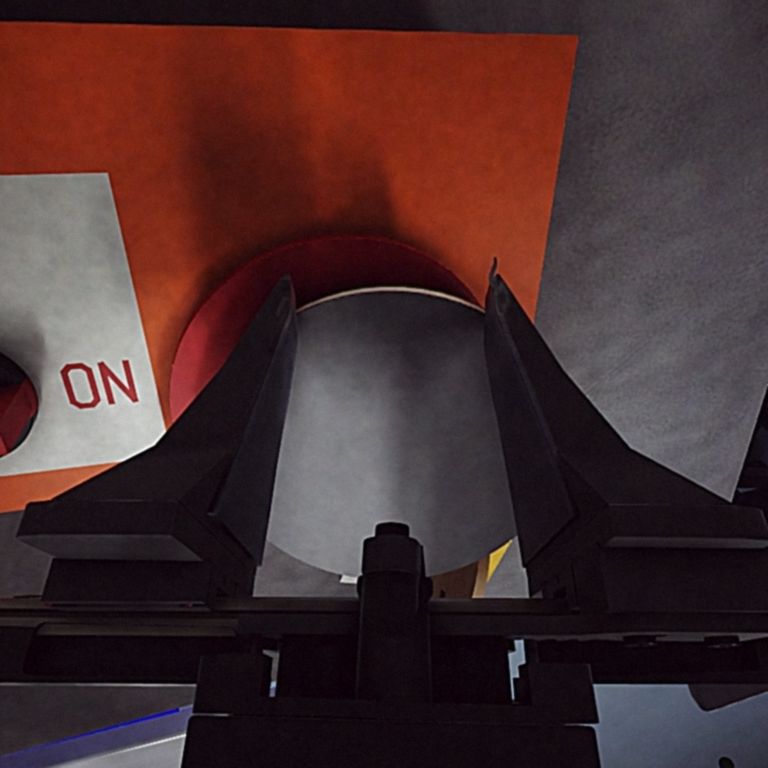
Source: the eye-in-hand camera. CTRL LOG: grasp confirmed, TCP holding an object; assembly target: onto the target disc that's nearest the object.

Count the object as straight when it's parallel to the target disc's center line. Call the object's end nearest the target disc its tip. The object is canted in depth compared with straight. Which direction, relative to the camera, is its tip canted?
Away from the camera
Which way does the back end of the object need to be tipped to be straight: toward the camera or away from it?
The back end needs to be tipped away from the camera.
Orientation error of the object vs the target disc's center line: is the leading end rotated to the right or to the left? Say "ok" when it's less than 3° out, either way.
right
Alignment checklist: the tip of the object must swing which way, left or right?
left
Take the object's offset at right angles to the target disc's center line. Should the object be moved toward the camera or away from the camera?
toward the camera
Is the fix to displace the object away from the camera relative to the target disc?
No
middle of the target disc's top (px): [344, 401]
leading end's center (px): [389, 447]
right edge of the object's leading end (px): [559, 406]
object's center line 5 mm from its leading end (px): [389, 456]
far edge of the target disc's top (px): [387, 513]
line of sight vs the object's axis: 35°
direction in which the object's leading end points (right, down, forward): [0.00, -0.48, 0.87]
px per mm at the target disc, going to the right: 2.9
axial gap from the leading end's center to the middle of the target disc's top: 15.5 mm
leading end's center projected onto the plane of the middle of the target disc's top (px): [379, 421]
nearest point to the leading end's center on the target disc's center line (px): [352, 427]
